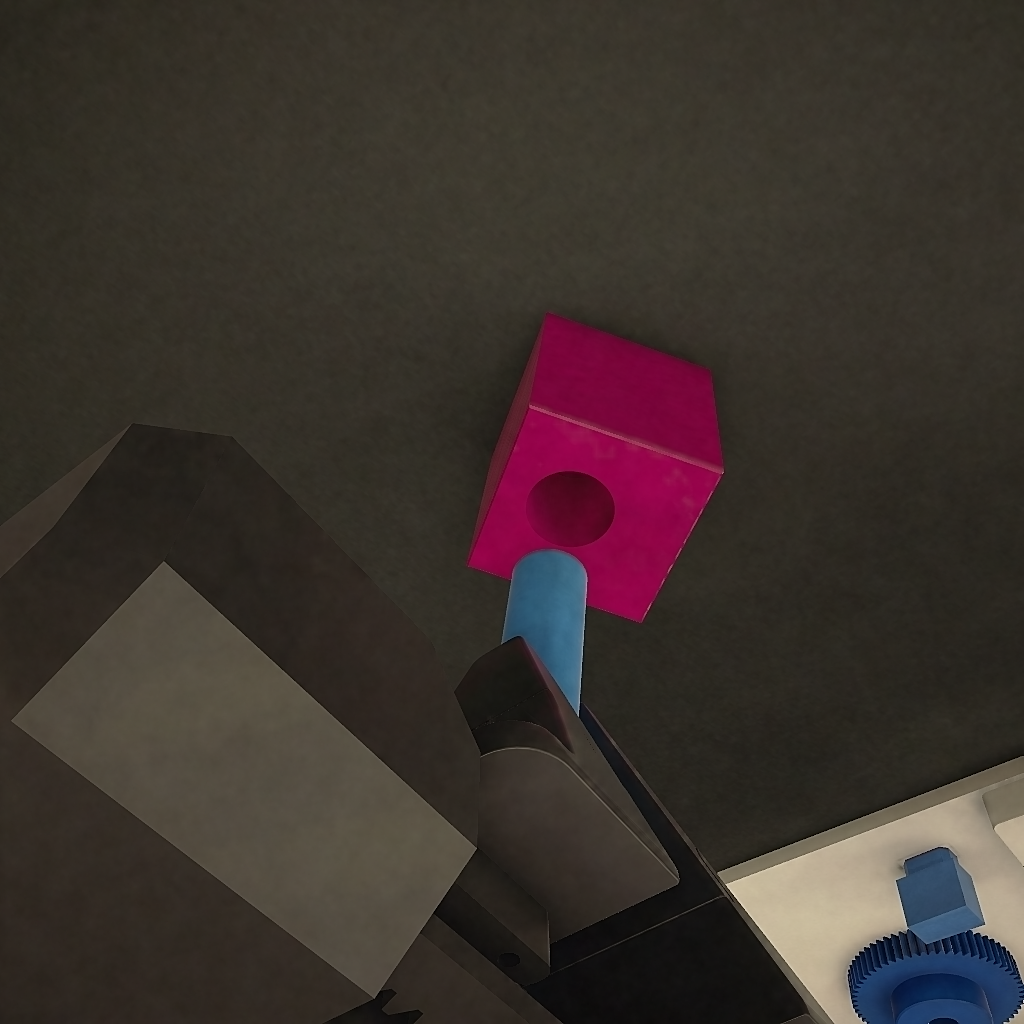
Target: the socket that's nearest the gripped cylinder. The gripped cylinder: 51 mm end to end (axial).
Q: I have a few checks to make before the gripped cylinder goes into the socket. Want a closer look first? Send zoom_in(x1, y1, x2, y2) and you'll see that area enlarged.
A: zoom_in(440, 400, 710, 670)
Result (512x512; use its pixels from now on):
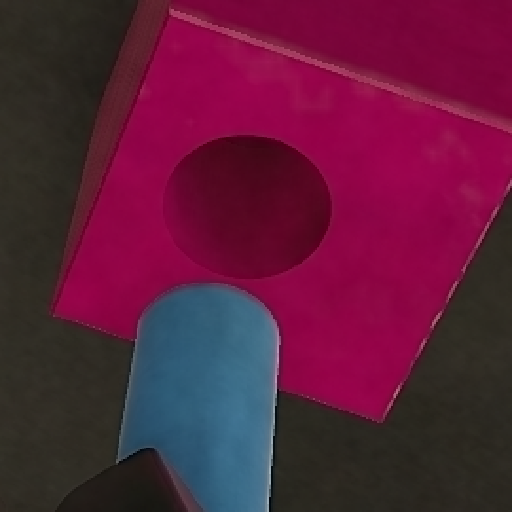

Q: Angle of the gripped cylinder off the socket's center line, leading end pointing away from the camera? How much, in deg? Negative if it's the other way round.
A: -1

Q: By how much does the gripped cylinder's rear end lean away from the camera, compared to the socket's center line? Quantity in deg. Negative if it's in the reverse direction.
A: 1

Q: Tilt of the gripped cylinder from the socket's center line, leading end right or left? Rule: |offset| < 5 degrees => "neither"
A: neither

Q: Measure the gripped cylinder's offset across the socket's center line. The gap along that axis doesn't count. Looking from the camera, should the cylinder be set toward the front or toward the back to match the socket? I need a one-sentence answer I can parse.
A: It should be set toward the front.

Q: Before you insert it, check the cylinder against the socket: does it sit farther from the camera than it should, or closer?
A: Farther

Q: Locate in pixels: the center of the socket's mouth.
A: (246, 208)

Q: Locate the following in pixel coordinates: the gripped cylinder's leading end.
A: (208, 336)

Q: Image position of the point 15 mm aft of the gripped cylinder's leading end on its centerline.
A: (198, 425)

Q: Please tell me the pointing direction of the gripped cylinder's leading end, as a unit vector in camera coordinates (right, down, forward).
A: [0.10, -0.58, 0.81]

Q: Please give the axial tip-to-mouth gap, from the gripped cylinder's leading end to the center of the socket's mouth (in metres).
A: 0.022

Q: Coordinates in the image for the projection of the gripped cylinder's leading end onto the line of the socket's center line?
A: (235, 321)

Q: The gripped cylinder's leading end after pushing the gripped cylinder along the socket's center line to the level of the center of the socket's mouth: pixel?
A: (222, 223)
